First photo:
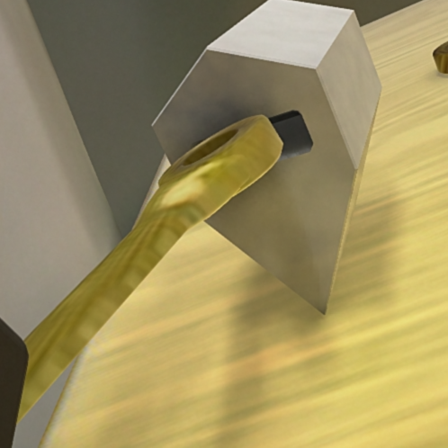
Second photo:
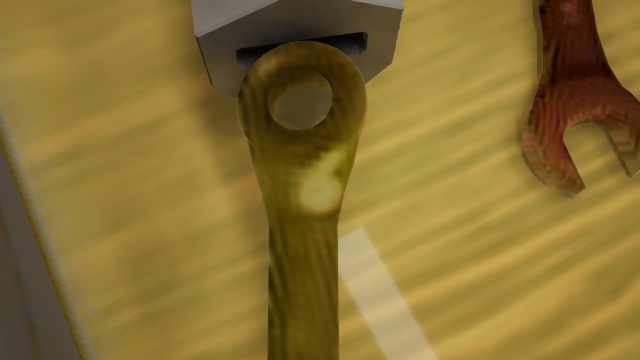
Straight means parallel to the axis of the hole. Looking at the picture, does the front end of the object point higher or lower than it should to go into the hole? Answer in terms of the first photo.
higher
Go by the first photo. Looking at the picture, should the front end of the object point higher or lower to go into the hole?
lower
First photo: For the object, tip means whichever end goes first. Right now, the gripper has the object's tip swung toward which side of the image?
Right
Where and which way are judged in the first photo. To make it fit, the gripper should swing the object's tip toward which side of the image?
Left
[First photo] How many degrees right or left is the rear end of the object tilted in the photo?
7.0° left.
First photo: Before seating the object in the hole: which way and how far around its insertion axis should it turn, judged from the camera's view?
clockwise 9.0°
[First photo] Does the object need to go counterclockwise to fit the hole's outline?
No
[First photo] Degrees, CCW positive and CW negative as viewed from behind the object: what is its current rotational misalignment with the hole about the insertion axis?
9.0°
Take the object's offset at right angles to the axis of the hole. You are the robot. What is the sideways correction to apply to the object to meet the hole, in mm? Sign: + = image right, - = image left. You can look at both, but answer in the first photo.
+0.8 mm
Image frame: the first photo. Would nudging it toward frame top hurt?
Yes
